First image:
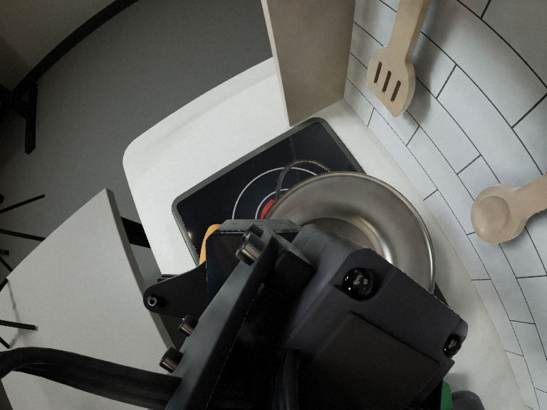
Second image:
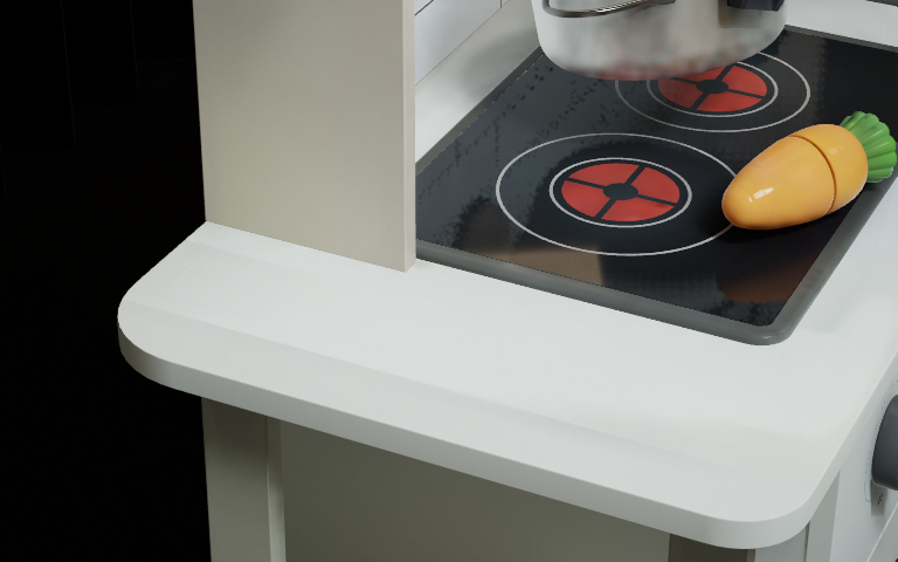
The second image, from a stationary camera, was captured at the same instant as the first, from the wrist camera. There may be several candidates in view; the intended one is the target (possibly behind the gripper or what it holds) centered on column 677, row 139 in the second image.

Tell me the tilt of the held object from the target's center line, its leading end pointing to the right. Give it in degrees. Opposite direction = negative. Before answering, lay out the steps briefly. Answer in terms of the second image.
Leading end at (665, 47)
10 mm back along its center line: (662, 25)
If it were straight, that would be at (666, 26)
The difference has a component of 3.6 px to the left
At about 2.27 px/mm, that's 3.6 / 2.27 = 1.6 mm
Its top leans asin(1.6 / 10) = 9° that way, so its leading end points to the right
=> 9
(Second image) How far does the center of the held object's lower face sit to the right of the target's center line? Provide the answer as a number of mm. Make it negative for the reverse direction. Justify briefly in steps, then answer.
Leading end at (665, 47), target at (677, 139)
Gap along the axis ≈ 40.3 mm
Pushed straight on, it lands at (660, 127)
Its miss has a component of 17.6 px to the left
Scale that way ≈ 2.23 px/mm
Offset = 17.6 / 2.23 = 7.9 mm
=> -7.9
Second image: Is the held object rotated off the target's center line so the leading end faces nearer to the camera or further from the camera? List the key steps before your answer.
Leading end at (665, 47)
10 mm back along its center line: (662, 25)
If it were straight, that would be at (666, 26)
The difference has a component of 1.4 px further from the camera
At about 0.97 px/mm, that's 1.4 / 0.97 = 1.4 mm
Its top leans asin(1.4 / 10) = 8° that way, so its leading end points nearer to the camera
=> nearer
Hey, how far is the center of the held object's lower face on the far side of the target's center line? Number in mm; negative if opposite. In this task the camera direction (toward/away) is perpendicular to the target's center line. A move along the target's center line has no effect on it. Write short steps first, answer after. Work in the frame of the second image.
Leading end at (665, 47), target at (677, 139)
Gap along the axis ≈ 40.3 mm
Pushed straight on, it lands at (660, 127)
Its miss has a component of 10.1 px further from the camera
Scale that way ≈ 1.04 px/mm
Offset = 10.1 / 1.04 = 9.7 mm
=> 9.7
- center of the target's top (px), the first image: (313, 272)
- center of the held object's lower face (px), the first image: (329, 272)
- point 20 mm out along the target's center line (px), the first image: (313, 272)
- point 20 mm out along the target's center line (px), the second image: (679, 99)
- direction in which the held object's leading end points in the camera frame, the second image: [0.14, 0.92, 0.38]
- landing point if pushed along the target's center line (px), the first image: (327, 272)
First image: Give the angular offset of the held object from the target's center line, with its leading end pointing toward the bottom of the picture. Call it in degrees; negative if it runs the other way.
2
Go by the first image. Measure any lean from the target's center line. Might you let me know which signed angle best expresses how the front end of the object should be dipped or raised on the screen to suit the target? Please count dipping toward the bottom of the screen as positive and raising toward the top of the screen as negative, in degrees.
-2°
